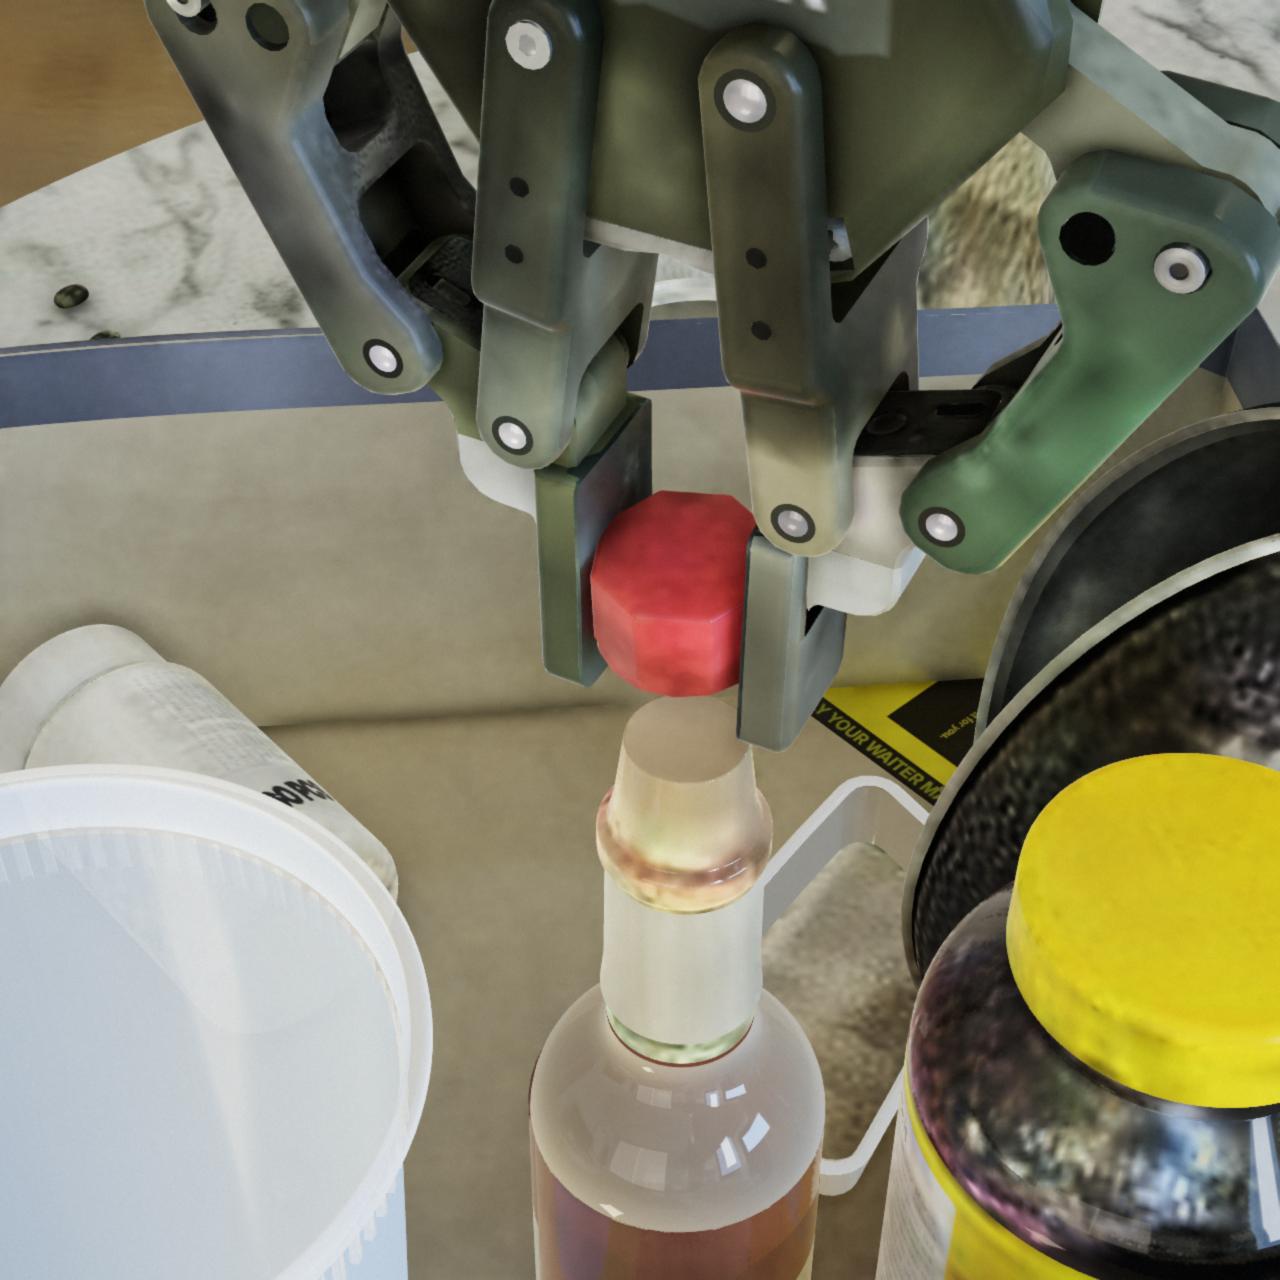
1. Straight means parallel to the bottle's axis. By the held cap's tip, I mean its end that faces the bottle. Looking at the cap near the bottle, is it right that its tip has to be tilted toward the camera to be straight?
Yes
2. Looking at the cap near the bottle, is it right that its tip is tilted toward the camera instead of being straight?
No
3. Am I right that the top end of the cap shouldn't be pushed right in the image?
No
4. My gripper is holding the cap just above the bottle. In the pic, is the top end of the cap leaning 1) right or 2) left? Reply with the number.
2
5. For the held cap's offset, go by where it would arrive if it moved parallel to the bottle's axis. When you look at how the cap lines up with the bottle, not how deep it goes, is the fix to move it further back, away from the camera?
Yes
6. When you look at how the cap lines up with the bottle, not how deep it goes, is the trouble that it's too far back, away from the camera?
No
